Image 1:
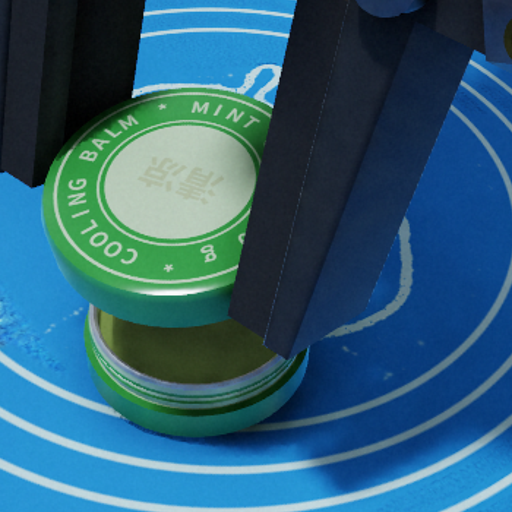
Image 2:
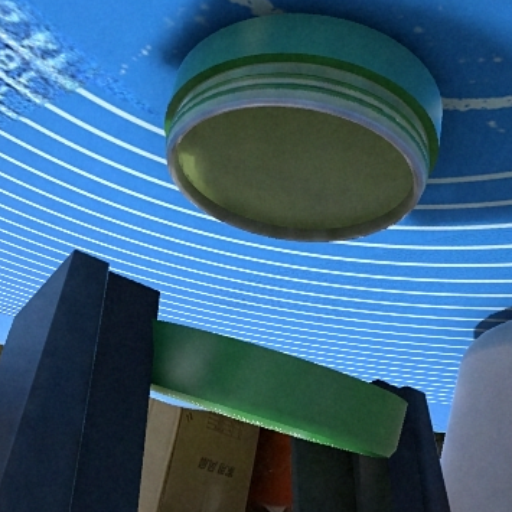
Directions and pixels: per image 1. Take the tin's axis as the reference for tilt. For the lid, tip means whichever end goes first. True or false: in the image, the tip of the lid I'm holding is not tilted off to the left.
True

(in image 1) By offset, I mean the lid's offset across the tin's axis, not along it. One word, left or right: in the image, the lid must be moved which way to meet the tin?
right

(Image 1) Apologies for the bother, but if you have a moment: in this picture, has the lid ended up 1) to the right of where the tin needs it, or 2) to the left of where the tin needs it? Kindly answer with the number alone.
2

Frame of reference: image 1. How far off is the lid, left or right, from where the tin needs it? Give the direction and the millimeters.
1.1 mm left

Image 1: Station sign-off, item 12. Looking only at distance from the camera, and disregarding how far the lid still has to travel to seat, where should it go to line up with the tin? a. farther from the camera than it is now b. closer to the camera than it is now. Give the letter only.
a

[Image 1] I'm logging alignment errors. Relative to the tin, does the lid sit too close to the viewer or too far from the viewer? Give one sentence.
It sits too close to the viewer.

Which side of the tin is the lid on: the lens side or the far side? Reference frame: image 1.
the lens side

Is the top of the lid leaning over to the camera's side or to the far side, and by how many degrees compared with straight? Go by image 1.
To the camera's side, 6.8 degrees.

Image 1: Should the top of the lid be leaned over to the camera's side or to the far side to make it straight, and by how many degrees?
To the far side, 6.8 degrees.

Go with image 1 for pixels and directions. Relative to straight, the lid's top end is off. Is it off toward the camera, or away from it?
toward
